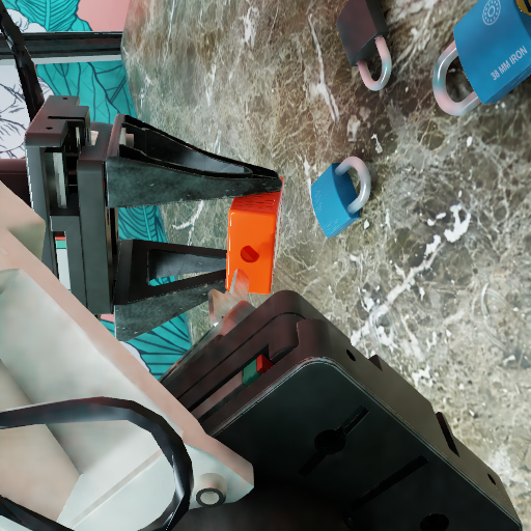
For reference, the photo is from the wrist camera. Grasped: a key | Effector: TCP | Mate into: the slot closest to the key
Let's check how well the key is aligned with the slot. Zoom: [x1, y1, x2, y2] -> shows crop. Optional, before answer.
[180, 200, 300, 320]
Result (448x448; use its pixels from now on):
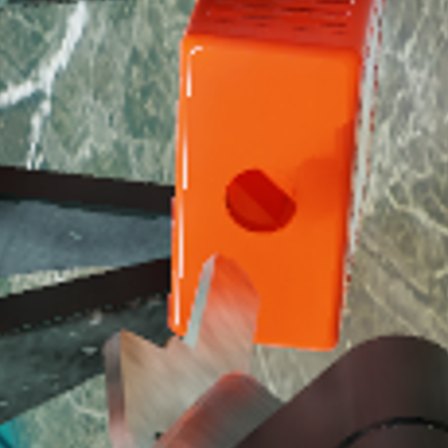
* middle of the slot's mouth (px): [261, 201]
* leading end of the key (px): [234, 272]
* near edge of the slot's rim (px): [269, 169]
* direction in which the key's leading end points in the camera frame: [0.05, -0.36, 0.93]
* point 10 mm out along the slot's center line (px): [250, 242]
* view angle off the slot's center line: 28 degrees
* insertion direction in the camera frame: [0.10, -0.47, 0.88]
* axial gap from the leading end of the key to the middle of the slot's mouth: 11 mm
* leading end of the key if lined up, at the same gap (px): [248, 248]
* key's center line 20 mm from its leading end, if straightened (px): [208, 366]
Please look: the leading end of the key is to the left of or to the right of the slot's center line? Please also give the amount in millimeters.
left, 1 mm
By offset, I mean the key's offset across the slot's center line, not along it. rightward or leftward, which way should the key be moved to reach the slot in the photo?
rightward
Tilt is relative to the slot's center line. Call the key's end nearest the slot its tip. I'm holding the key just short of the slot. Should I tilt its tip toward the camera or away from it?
Toward the camera.
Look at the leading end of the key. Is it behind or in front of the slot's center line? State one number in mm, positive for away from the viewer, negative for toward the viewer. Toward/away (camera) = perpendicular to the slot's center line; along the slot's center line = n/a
3
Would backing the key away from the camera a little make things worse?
Yes
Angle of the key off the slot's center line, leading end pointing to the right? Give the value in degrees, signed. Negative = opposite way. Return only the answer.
-1
